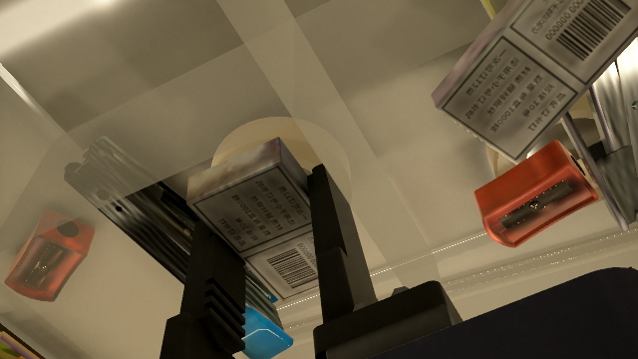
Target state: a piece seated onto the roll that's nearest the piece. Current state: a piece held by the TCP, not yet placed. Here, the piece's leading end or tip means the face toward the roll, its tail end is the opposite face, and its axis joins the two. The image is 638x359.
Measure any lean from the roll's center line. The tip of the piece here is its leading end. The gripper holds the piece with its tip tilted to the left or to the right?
The tip is tilted to the left.
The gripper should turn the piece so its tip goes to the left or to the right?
So the tip goes to the right.
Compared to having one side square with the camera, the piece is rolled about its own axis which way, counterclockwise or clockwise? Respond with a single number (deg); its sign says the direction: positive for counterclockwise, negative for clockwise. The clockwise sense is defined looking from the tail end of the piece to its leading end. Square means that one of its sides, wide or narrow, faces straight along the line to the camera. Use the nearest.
27
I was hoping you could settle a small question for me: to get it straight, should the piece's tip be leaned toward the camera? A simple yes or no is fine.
No
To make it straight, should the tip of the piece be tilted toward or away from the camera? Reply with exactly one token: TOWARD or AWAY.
AWAY
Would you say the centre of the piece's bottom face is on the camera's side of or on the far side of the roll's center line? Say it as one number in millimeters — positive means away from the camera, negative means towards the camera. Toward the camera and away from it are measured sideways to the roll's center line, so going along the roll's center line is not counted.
-10
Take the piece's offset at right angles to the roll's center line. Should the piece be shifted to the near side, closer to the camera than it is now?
No
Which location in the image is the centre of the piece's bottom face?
(279, 213)
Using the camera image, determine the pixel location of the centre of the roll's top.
(280, 197)
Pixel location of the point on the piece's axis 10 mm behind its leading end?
(280, 238)
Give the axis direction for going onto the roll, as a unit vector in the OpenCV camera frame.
[-0.03, -0.63, 0.77]
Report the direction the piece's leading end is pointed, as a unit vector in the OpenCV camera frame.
[-0.09, -0.68, 0.73]
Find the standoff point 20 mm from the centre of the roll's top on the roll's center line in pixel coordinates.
(279, 240)
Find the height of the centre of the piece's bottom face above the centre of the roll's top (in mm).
19 mm
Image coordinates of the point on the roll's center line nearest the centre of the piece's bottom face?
(279, 238)
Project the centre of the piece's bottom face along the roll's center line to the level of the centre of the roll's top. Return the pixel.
(280, 173)
